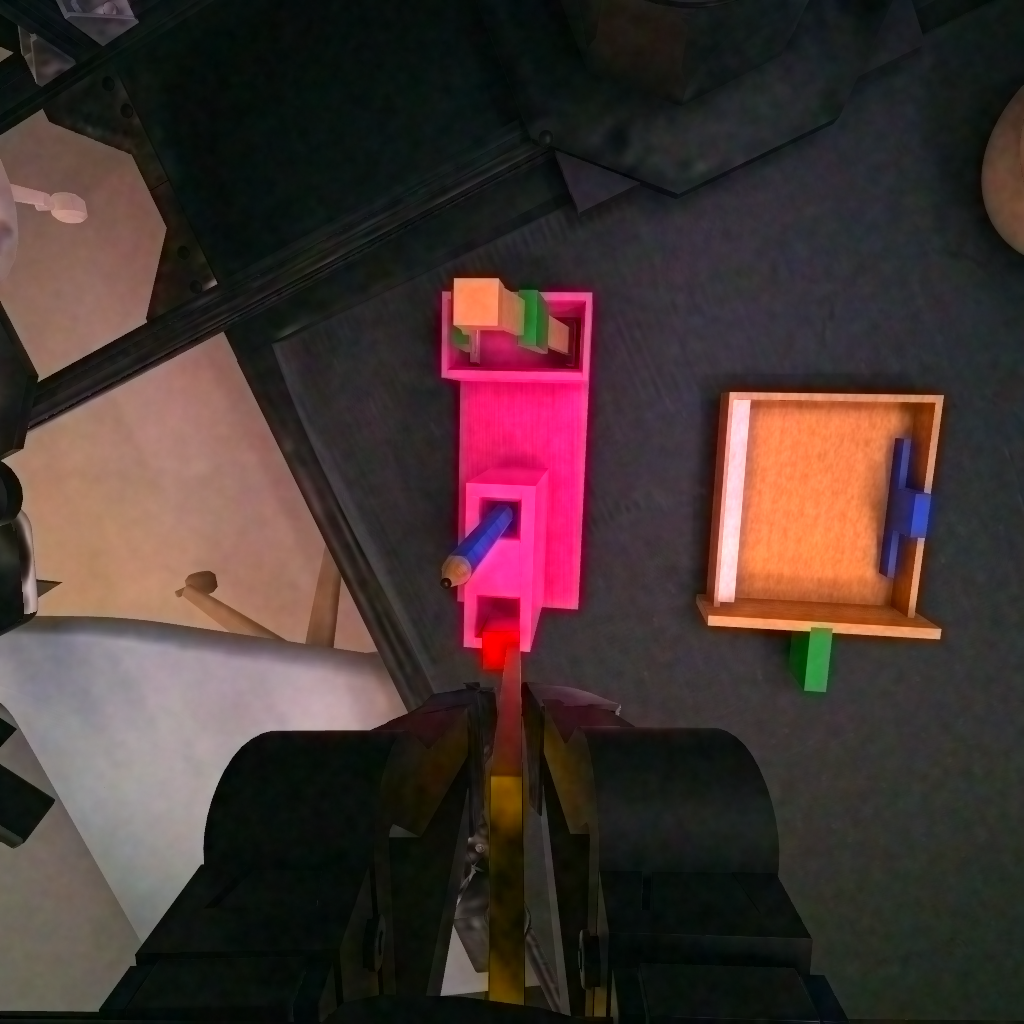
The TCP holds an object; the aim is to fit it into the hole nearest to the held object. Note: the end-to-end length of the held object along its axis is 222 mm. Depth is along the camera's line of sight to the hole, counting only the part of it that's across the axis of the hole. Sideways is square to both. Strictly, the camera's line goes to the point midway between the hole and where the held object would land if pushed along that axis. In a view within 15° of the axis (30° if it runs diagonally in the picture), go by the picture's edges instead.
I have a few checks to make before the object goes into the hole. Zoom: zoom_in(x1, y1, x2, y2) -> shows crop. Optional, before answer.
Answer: zoom_in(440, 570, 590, 720)
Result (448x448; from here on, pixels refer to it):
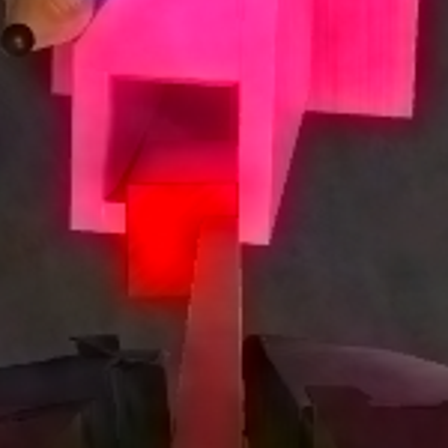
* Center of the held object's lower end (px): (192, 187)
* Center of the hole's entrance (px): (171, 141)
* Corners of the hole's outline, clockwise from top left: (107, 74), (238, 82), (234, 208), (105, 199)
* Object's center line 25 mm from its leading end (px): (188, 206)
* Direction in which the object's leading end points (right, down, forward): [0.01, 0.08, 1.00]
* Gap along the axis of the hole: 6 mm
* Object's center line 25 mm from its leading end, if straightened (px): (169, 245)
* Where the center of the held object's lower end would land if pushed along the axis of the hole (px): (197, 175)

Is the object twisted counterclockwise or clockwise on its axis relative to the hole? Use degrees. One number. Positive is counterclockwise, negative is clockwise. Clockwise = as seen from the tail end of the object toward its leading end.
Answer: 3

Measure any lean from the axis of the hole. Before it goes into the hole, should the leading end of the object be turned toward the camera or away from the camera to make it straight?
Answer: toward

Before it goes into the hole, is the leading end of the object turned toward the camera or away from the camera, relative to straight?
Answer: away

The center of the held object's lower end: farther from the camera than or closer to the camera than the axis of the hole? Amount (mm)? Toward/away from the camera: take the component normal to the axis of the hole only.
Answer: 4 mm farther

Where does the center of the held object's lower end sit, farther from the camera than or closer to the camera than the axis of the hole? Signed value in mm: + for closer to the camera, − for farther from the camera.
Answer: -4

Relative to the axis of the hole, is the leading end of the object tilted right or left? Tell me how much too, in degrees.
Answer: 1° left
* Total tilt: 16°
